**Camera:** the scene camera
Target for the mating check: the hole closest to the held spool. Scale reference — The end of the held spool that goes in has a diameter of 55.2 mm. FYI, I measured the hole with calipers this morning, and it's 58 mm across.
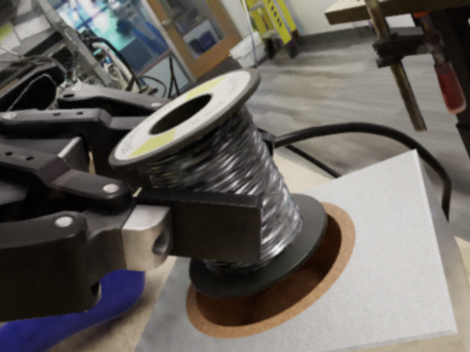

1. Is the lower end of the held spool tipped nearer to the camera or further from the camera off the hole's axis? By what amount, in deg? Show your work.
Lower end at (255, 243)
50 mm back along its center line: (187, 128)
If it were straight, that would be at (179, 132)
The difference has a component of 1.1 px nearer to the camera
At about 0.68 px/mm, that's 1.1 / 0.68 = 1.6 mm
Its tail end leans asin(1.6 / 50) = 2° that way, so its lower end points further from the camera
Final answer: 2° further
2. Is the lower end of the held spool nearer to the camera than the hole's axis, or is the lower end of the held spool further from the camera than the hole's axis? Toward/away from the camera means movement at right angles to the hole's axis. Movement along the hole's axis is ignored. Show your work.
Lower end at (255, 243), hole at (263, 262)
Gap along the axis ≈ 4.1 mm
Pushed straight in, it lands at (260, 251)
Its miss has a component of 10.8 px further from the camera
Scale that way ≈ 1.44 px/mm
Offset = 10.8 / 1.44 = 7.5 mm
Final answer: Further
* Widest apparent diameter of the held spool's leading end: 151 px
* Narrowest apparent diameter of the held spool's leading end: 80 px
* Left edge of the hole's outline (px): (196, 306)
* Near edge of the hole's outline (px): (293, 305)
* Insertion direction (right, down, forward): [0.54, 0.75, 0.39]
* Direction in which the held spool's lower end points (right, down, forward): [0.49, 0.76, 0.42]
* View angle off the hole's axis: 58°
